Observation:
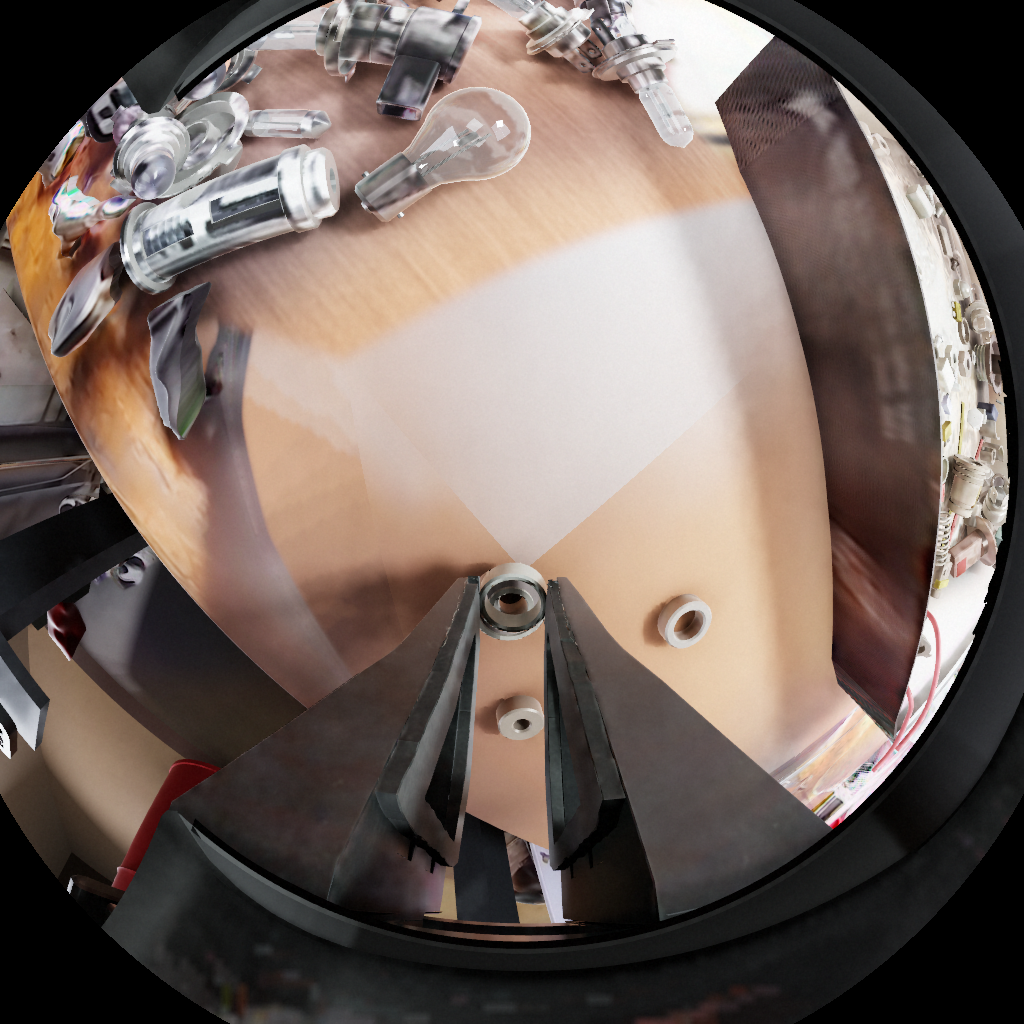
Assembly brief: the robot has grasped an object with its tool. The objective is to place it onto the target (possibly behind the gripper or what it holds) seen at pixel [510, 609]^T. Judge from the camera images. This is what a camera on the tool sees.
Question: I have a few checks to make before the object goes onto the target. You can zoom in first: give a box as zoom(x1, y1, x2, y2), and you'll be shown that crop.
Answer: zoom(400, 470, 640, 710)
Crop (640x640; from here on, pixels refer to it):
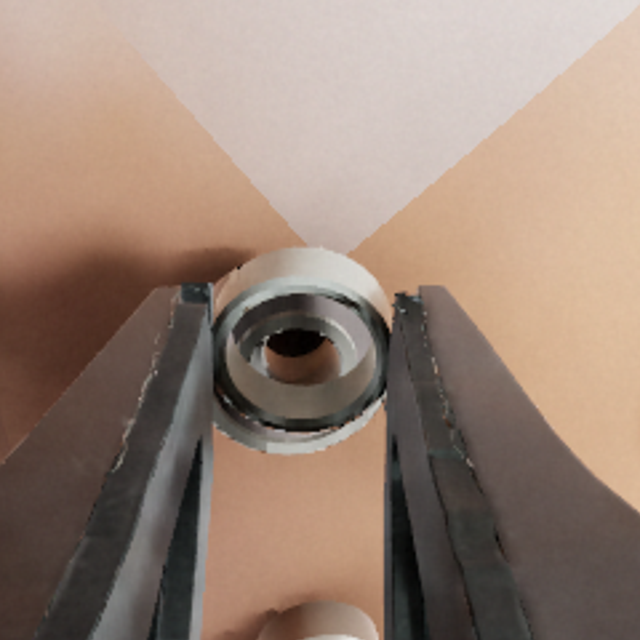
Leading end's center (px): (302, 323)
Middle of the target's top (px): (295, 372)
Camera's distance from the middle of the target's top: 11.3 cm
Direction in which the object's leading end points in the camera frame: [0.03, -0.33, 0.94]
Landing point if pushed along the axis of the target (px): (297, 307)

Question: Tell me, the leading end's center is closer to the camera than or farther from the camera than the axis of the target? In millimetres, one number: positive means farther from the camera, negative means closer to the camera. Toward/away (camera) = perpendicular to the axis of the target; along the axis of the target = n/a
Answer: -7

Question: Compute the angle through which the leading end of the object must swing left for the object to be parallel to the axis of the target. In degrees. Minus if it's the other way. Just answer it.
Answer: 10

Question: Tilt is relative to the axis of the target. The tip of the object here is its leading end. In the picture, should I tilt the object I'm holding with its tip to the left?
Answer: Yes

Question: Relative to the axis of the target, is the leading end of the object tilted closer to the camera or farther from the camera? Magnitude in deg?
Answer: Closer, 1°

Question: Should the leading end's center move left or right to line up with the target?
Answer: Left

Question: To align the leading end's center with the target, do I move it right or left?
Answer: Left
